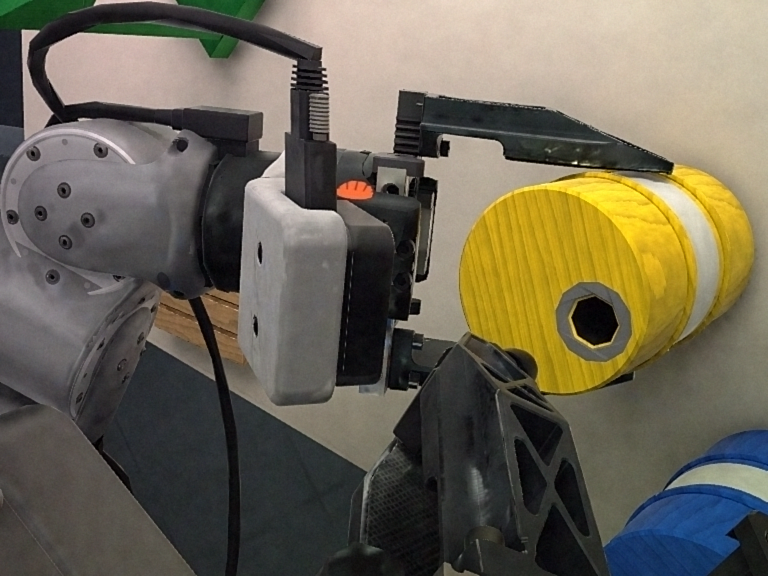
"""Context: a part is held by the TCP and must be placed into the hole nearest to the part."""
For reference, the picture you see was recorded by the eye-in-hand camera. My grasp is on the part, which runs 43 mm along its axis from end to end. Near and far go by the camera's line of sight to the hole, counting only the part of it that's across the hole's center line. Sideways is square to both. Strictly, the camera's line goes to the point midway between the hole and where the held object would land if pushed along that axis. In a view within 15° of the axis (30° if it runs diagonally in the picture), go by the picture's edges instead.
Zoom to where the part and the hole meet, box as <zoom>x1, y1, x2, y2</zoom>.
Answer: <zoom>470, 250, 650, 430</zoom>
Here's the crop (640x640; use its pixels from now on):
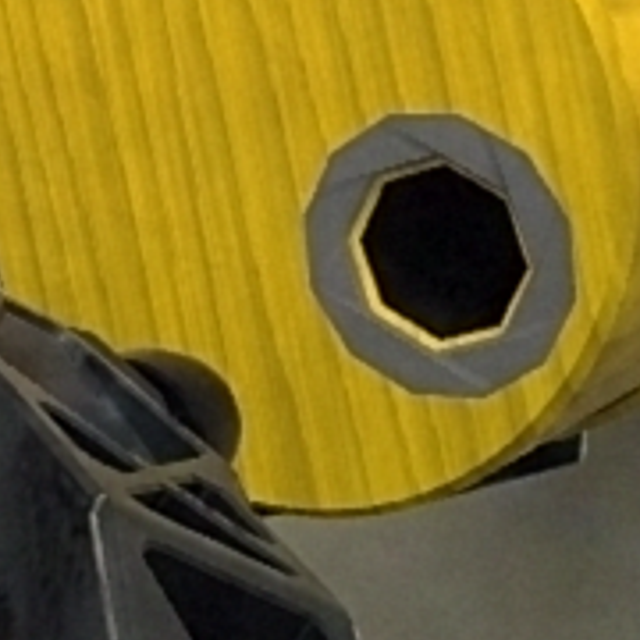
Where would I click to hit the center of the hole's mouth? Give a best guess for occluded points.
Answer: [436, 255]
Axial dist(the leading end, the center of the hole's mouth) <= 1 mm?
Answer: no
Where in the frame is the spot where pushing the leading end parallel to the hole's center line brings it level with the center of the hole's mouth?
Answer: [382, 320]
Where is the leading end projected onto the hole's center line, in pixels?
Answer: [236, 349]
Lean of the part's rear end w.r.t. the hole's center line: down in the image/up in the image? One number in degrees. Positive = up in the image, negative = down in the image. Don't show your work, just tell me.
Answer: 0
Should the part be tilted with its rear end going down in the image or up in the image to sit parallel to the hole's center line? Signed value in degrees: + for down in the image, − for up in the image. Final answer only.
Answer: 0
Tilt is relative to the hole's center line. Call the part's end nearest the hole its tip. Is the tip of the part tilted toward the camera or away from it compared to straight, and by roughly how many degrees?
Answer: Away from the camera, 4°
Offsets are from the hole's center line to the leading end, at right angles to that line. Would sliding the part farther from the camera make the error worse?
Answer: Yes
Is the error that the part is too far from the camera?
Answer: Yes
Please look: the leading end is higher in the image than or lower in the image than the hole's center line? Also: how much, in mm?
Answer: lower, 2.7 mm
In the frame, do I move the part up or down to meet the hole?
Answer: up
